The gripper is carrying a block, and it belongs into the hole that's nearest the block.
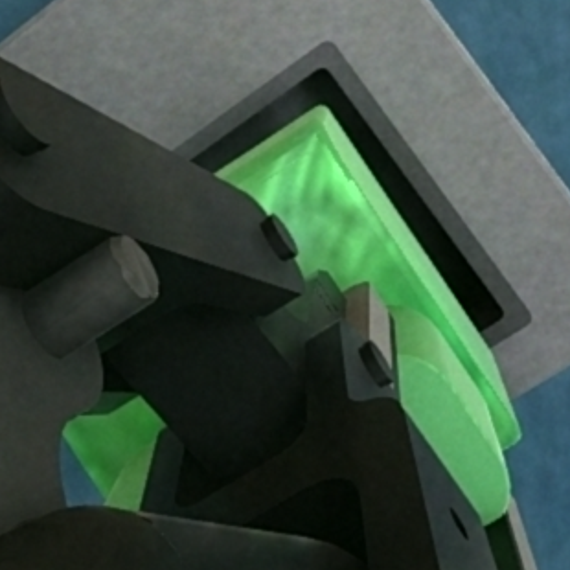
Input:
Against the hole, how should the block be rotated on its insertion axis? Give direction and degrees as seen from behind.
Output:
Anticlockwise 2.0°

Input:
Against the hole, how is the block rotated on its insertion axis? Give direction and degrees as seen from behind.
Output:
Clockwise 2.0°

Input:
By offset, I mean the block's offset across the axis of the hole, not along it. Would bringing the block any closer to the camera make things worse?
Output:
No

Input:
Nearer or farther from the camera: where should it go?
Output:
nearer

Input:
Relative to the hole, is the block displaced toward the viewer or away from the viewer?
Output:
Away from the viewer

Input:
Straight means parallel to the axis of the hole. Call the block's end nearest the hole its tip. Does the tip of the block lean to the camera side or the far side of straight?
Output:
It leans to the far side, by 4.4°.
